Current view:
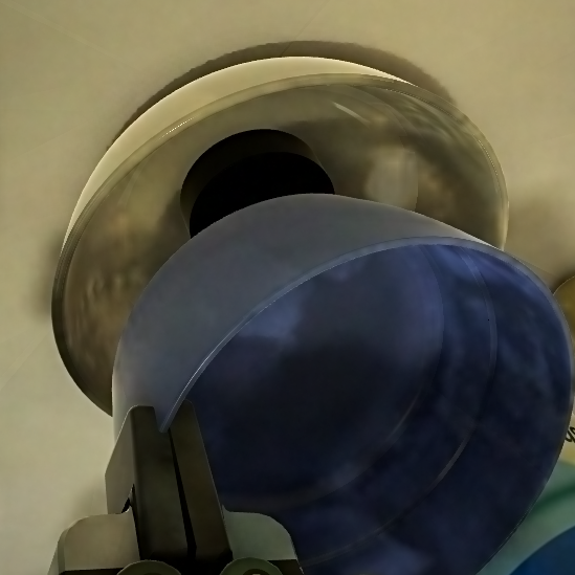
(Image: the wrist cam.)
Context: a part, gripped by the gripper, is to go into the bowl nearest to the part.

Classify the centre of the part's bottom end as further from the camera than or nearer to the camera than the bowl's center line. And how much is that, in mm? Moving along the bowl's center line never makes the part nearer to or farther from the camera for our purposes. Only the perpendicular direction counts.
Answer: 7.3 mm nearer
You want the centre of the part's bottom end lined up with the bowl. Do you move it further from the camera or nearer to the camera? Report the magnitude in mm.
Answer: 7.3 mm further
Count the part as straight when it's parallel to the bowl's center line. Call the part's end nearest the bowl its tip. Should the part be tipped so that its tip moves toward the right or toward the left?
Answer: Its tip should move toward the right.
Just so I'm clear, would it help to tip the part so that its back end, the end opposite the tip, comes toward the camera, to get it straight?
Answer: No
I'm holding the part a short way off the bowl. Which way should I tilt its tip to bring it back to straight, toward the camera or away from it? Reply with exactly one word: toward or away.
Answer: toward
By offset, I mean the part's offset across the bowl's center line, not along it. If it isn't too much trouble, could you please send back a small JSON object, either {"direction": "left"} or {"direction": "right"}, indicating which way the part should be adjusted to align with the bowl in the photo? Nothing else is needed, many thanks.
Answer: {"direction": "right"}
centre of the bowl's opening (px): [299, 293]
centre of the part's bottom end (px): [289, 361]
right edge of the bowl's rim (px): [502, 200]
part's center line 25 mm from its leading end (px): [330, 408]
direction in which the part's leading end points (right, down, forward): [-0.44, -0.41, 0.80]
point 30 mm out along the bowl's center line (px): [334, 365]
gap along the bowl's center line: 28.0 mm
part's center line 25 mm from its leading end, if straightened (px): [320, 433]
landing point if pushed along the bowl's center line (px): [259, 293]
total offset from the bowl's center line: 13.0 mm
